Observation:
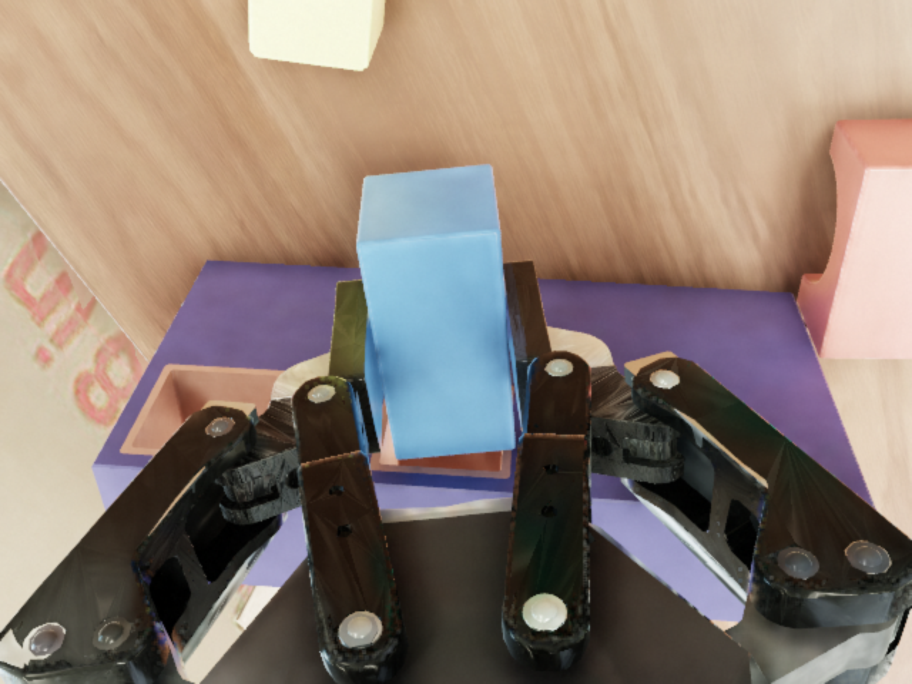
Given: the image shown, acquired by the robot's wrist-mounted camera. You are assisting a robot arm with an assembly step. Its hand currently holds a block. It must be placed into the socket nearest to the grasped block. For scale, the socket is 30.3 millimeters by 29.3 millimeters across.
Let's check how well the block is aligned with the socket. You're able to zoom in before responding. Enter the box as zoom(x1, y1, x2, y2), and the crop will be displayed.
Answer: zoom(330, 140, 750, 560)
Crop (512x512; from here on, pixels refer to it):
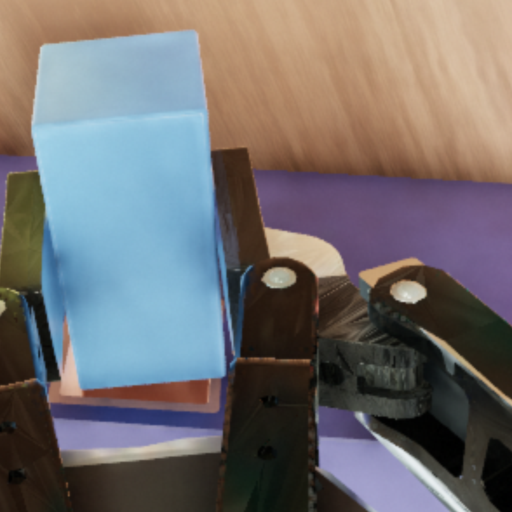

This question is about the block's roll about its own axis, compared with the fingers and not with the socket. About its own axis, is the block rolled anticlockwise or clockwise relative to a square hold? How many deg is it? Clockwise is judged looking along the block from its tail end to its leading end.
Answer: Clockwise, 1°

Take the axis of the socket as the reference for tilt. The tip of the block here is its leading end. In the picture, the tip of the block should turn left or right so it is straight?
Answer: left

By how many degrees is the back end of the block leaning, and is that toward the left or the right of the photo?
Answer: 6°, toward the left.

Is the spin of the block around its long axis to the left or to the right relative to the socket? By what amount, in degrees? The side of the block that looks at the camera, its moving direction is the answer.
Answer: Right, 6°

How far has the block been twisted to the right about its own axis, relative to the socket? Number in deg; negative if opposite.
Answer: +6

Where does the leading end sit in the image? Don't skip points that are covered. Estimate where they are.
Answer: x=150, y=334

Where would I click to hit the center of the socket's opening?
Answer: x=140, y=347

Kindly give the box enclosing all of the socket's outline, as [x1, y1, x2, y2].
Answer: [58, 296, 214, 405]

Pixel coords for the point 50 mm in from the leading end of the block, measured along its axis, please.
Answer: x=124, y=125

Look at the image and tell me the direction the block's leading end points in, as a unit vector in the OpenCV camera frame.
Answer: [0.09, 0.79, 0.61]

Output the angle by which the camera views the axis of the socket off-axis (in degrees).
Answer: 47°

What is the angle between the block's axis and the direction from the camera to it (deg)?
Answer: 48°

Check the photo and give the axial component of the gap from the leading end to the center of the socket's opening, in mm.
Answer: 3.5 mm

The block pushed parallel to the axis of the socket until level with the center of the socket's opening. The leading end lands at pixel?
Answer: x=150, y=347

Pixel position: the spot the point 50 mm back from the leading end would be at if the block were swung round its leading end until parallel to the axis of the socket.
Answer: x=154, y=123
